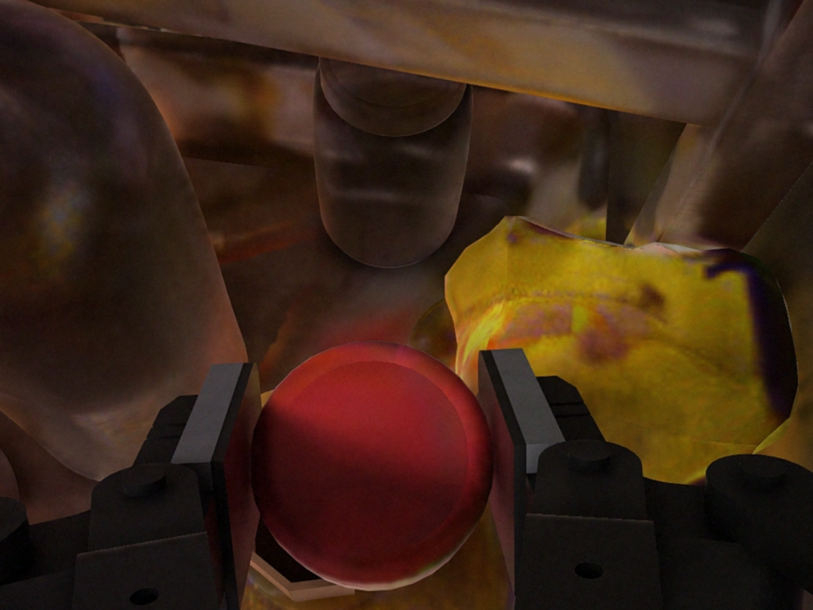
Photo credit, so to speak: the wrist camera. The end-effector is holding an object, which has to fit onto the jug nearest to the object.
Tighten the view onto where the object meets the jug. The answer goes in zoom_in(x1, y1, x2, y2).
zoom_in(90, 110, 590, 610)
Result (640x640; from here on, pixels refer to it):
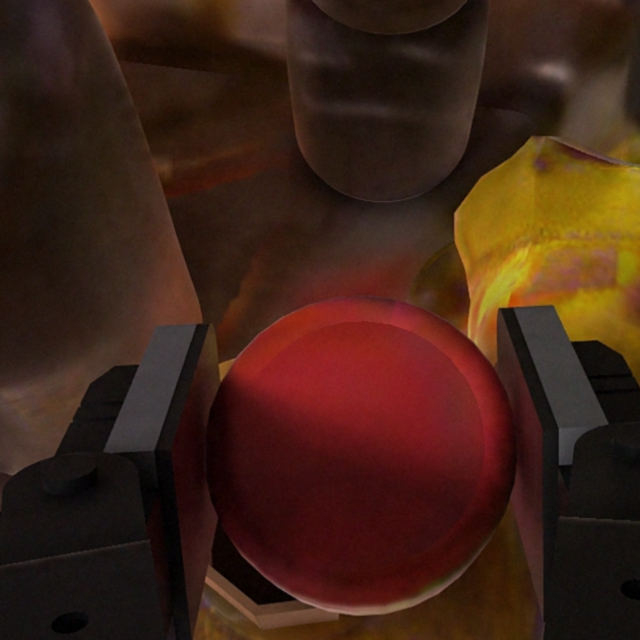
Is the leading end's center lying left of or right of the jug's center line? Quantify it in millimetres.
11.0 mm right
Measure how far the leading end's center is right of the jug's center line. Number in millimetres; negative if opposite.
11.0
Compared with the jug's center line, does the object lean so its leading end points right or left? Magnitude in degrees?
1 degree right
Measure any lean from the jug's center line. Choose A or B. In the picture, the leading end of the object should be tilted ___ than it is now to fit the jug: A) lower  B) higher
A
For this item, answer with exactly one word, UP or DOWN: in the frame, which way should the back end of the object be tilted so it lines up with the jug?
UP
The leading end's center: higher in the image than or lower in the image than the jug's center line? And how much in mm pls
0.6 mm higher
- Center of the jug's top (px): (287, 510)
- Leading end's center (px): (363, 471)
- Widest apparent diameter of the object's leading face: 281 px
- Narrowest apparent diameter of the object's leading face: 276 px
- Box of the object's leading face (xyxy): [224, 336, 502, 615]
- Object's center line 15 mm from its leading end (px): (362, 451)
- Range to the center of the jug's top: 18.5 cm
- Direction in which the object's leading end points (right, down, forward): [-0.02, 0.32, 0.95]
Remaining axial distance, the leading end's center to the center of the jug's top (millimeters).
Can't tell exactly from nearly end-on: about 9 to 28 mm. A side view would settle it.
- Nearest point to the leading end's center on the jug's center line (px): (278, 474)
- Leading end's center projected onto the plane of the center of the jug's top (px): (363, 507)
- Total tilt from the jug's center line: 5 degrees
